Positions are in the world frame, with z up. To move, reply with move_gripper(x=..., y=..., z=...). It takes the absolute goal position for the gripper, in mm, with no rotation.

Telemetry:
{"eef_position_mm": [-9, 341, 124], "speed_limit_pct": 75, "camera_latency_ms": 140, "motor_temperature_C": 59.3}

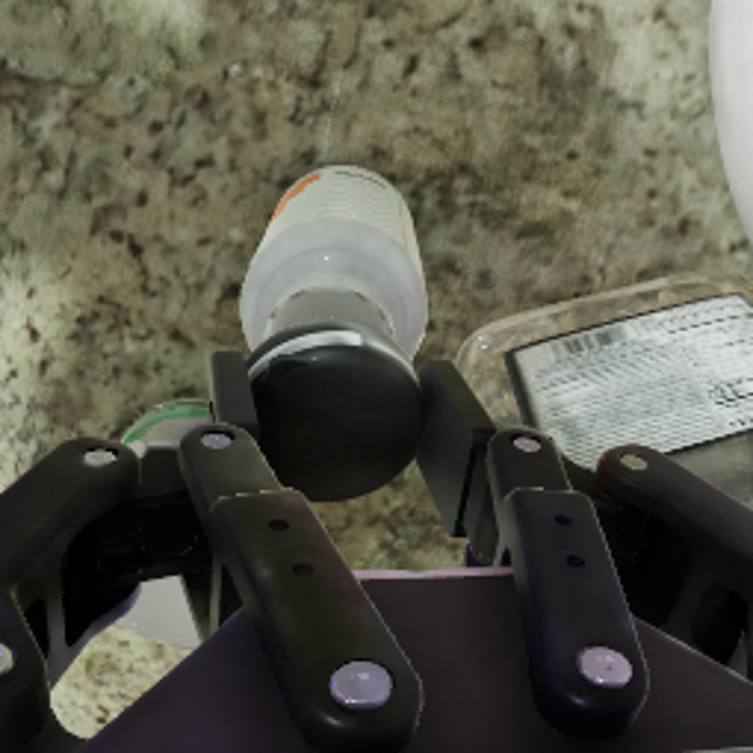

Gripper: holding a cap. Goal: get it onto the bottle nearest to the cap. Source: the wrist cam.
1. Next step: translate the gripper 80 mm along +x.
move_gripper(x=71, y=341, z=124)
